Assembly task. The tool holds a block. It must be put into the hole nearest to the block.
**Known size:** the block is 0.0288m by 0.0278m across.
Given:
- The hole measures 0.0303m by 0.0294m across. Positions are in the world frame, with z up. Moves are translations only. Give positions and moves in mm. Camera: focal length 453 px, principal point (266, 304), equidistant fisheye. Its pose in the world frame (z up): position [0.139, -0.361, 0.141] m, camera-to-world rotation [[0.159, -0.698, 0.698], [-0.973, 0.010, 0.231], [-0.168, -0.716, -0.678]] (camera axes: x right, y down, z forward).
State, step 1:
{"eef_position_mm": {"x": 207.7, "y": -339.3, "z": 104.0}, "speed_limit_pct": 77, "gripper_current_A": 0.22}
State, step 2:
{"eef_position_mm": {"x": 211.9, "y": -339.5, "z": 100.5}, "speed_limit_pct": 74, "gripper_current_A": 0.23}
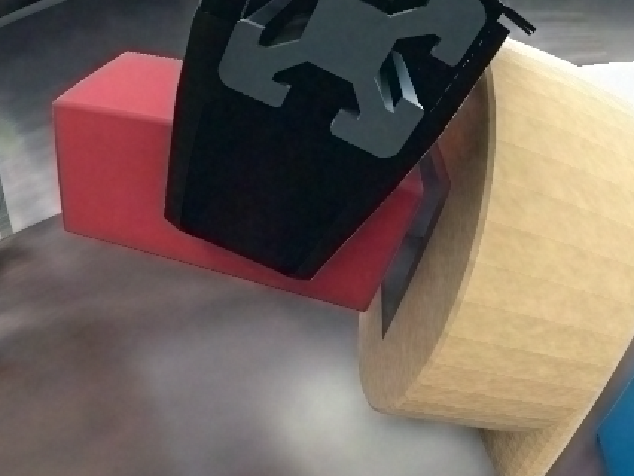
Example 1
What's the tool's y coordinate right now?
-339.5 mm
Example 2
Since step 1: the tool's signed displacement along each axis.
{"x": 4.2, "y": -0.2, "z": -3.5}
